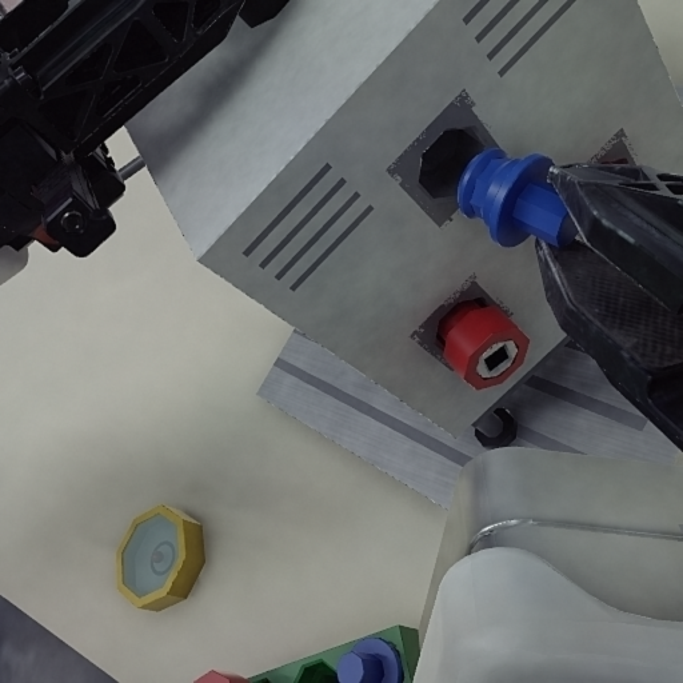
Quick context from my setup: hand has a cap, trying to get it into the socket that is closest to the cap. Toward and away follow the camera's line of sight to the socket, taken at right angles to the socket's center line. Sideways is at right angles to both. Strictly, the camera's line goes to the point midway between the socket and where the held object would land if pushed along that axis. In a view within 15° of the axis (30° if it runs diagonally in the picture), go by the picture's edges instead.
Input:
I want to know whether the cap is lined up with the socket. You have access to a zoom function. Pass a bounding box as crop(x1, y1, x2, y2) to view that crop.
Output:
crop(350, 60, 610, 320)
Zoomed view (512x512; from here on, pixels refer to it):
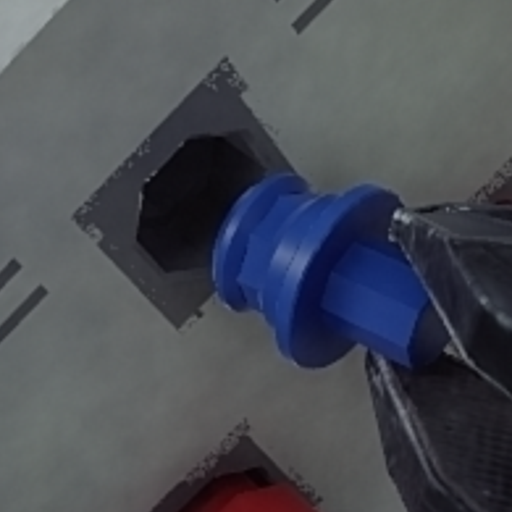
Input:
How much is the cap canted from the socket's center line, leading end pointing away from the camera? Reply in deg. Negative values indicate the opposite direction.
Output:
-15
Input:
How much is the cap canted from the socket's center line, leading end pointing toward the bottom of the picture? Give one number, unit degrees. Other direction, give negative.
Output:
12
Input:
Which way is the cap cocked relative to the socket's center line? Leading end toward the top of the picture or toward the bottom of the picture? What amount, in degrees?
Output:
down, 12°
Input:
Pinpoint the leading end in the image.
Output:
(250, 236)
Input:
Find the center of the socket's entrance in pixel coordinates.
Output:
(203, 207)
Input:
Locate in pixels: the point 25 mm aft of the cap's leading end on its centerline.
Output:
(417, 313)
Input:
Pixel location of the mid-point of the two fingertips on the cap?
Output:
(395, 286)
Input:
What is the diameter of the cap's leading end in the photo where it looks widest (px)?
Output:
141 px
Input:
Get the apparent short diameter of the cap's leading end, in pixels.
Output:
70 px
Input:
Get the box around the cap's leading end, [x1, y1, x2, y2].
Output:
[205, 170, 293, 300]
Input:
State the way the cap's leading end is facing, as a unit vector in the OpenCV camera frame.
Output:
[-0.68, -0.48, 0.55]
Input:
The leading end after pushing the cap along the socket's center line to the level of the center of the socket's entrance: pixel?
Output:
(206, 201)
